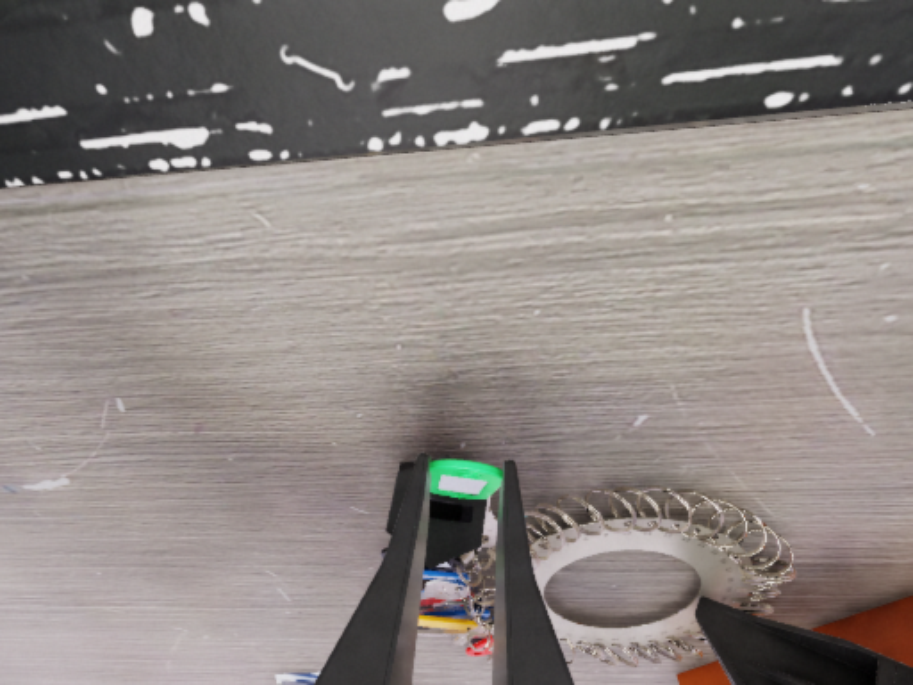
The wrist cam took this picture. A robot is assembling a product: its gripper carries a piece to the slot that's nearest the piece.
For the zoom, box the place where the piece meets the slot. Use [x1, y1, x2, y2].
[370, 390, 550, 570]
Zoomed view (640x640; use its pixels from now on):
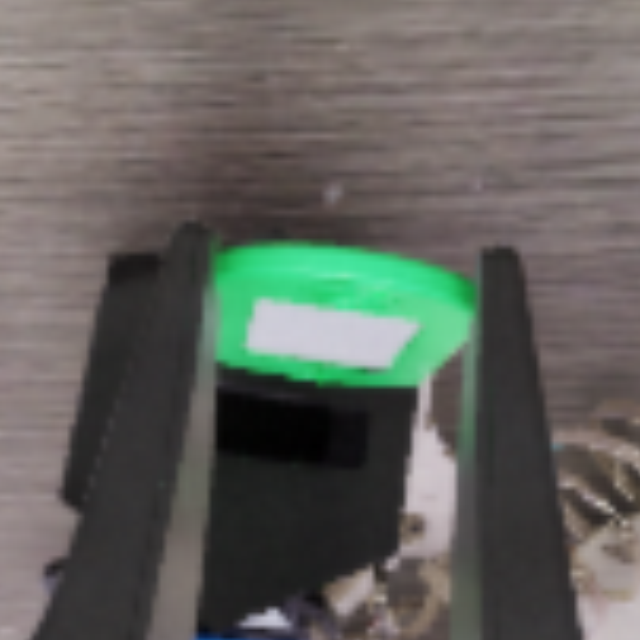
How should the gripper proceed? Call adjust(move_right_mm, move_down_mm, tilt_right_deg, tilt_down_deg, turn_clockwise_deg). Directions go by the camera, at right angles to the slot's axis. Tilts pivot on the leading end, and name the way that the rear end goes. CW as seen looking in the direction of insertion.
adjust(-4.9, 5.2, 3, 7, 2)
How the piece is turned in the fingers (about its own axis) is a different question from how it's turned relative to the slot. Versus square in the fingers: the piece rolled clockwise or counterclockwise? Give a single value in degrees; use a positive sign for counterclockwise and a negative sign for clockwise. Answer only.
-2.1
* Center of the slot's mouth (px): (247, 421)
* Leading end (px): (308, 367)
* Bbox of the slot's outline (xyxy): [125, 368, 368, 469]
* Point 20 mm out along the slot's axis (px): (266, 421)
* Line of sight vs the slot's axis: 5.2°
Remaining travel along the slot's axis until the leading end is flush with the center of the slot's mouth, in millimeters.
Unclear when looking along the axis: probably 0 to 20 mm. A side view would help.
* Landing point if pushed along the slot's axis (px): (293, 370)
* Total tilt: 7.2°
